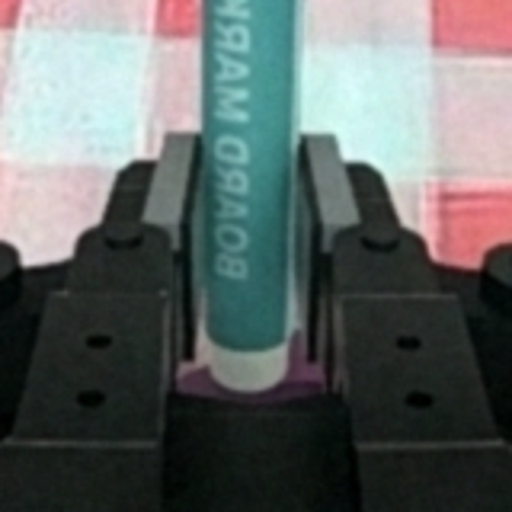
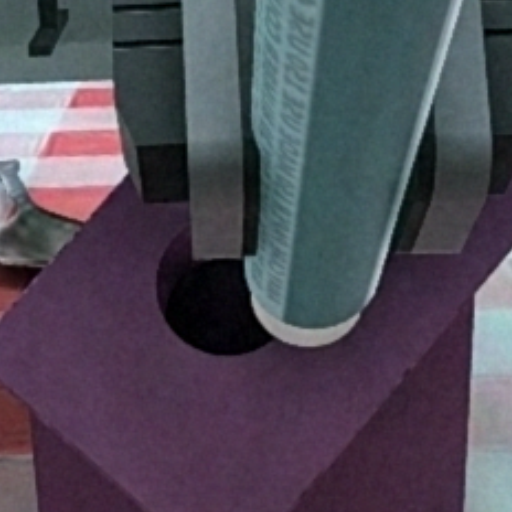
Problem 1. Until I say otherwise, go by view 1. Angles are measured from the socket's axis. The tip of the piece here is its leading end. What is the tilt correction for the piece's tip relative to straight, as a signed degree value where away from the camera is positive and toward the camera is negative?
-13°
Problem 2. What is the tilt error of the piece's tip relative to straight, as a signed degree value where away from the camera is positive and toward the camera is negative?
+13°
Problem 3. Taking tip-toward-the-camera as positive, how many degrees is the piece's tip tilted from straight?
-13 degrees
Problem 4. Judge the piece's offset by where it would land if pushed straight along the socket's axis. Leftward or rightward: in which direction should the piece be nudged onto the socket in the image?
Rightward
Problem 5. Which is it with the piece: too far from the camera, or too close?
Too far from the camera, 2.1 mm.
